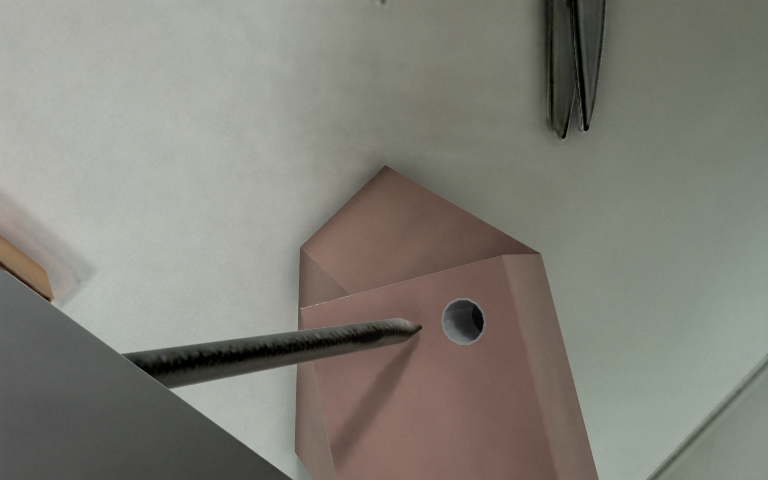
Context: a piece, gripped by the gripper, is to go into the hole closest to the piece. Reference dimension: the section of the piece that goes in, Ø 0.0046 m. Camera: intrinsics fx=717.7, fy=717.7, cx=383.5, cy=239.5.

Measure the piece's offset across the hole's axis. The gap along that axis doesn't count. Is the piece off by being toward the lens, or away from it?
Away from the lens, 8.0 mm.
